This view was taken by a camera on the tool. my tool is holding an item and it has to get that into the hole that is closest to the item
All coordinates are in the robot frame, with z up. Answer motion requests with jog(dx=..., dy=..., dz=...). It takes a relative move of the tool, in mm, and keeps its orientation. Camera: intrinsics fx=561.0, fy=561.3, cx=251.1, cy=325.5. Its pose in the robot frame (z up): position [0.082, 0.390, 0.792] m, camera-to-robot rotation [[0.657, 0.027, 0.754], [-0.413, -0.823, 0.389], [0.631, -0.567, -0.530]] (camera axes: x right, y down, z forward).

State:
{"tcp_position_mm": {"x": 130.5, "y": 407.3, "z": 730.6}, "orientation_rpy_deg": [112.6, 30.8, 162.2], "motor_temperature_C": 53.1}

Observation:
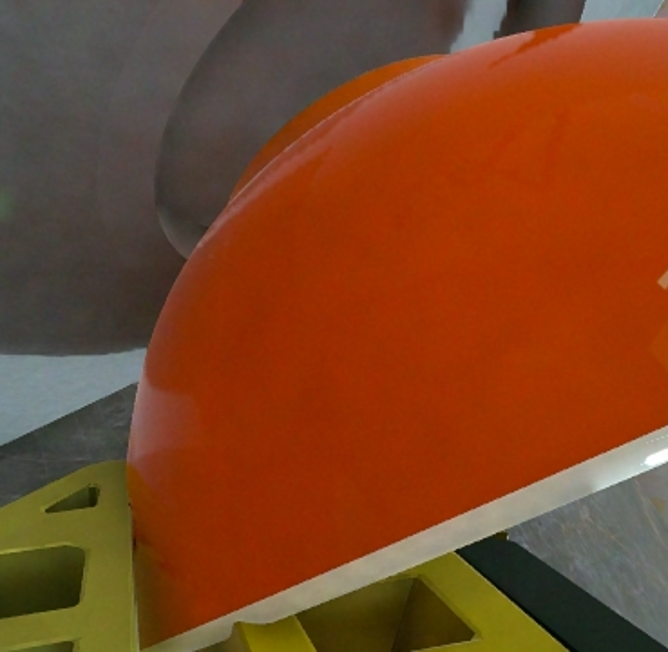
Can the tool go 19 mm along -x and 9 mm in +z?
jog(dx=-19.0, dy=0.0, dz=9.0)
